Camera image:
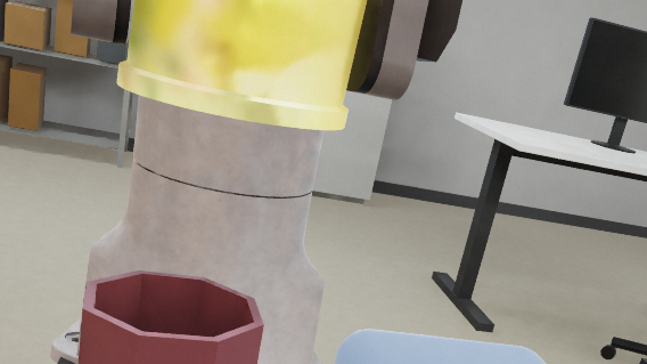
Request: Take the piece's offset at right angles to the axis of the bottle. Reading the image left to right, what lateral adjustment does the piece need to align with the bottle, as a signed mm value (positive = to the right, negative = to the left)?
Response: -4.7 mm
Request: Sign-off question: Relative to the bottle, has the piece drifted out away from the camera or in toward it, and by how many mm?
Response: Out away from the camera, 7.4 mm
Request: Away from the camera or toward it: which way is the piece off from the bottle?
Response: away
